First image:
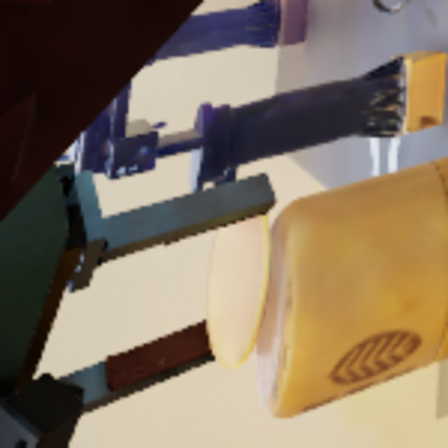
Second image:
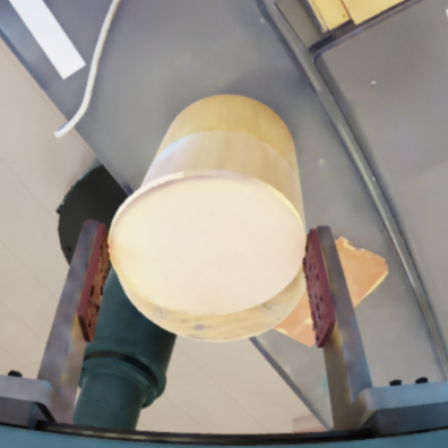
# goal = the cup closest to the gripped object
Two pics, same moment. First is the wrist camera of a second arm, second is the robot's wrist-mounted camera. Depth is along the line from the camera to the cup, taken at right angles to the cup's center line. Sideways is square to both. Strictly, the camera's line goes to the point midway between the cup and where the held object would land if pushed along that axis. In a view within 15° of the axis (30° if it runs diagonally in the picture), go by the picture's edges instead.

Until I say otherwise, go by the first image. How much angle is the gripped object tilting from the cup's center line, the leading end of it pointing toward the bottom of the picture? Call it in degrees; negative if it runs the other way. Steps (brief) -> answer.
Leading end at (241, 273)
10 mm back along its center line: (216, 281)
If it were straight, that would be at (215, 281)
The difference has a component of 0.5 px toward the bottom of the picture
At about 2.56 px/mm, that's 0.5 / 2.56 = 0.2 mm
Its rear end leans asin(0.2 / 10) = 1° that way, so its leading end points toward the top of the picture
=> -1
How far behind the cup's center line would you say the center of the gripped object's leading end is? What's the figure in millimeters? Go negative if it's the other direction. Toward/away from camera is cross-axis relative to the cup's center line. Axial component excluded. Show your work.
The first image: leading end at (241, 273), cup at (268, 312)
The second image: leading end at (206, 250), cup at (208, 284)
Let g be the gap along the axis, d the offset away from the first image's camera, and s the offset downward in the first image
s ≈ -18.9 mm
In the first image it looks 11.1 mm out along the axis: 0.99 g + 0.15 d = 11.1
In the second image it looks -2.6 mm across the axis (right is positive): -0.82 d - 0.58 s = -2.6
Solving: g = 8.7 mm, d = 16.5 mm
=> 16.5
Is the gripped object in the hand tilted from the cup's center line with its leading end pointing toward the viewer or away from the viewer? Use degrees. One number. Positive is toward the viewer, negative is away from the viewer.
-10
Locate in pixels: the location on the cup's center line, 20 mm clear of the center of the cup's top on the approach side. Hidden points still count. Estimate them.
(213, 330)
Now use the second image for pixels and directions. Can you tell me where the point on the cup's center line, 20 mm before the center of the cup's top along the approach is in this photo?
(202, 319)
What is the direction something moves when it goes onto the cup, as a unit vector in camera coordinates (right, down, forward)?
[0.17, -0.55, 0.82]
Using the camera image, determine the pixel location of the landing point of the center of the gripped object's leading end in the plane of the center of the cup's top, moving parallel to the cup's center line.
(209, 236)
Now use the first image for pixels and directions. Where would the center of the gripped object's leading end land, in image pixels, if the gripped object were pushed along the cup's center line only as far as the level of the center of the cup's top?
(265, 266)
